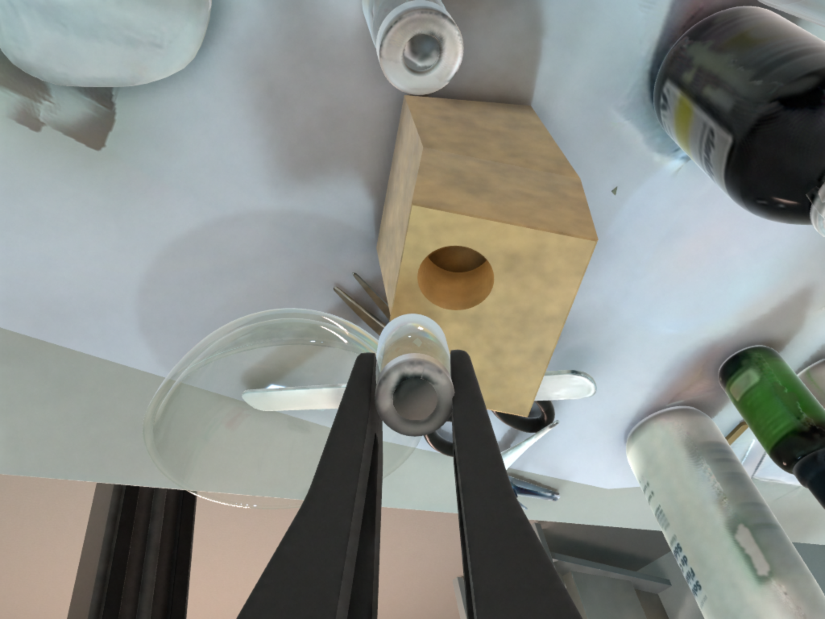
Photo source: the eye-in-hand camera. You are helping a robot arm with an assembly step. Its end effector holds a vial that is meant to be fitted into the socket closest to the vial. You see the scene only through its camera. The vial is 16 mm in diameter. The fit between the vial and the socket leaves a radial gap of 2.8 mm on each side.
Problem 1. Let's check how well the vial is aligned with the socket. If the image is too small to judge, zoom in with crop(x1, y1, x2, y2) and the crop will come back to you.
crop(200, 109, 710, 619)
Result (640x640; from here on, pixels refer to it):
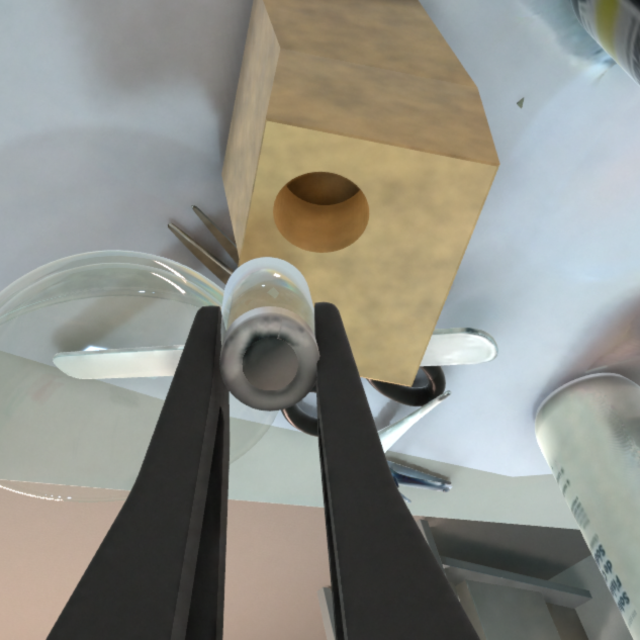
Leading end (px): (266, 299)
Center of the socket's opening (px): (320, 213)
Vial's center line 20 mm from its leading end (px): (268, 333)
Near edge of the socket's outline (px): (326, 171)
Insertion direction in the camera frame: [0.09, -0.58, 0.81]
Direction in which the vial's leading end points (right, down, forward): [-0.01, -0.22, 0.98]
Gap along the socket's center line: 36.8 mm
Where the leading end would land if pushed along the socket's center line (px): (282, 194)

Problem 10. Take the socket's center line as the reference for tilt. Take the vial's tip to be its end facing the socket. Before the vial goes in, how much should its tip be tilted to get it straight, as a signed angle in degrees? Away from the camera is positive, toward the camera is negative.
-23.7°

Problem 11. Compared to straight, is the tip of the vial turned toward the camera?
No

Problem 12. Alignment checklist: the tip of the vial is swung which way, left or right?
left

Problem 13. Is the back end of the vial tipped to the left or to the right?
right

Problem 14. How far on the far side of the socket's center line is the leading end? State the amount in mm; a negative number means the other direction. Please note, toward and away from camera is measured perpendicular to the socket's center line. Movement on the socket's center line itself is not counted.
-3.9

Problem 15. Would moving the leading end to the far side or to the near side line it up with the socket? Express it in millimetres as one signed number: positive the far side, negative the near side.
3.9
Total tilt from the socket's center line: 24.0 deg
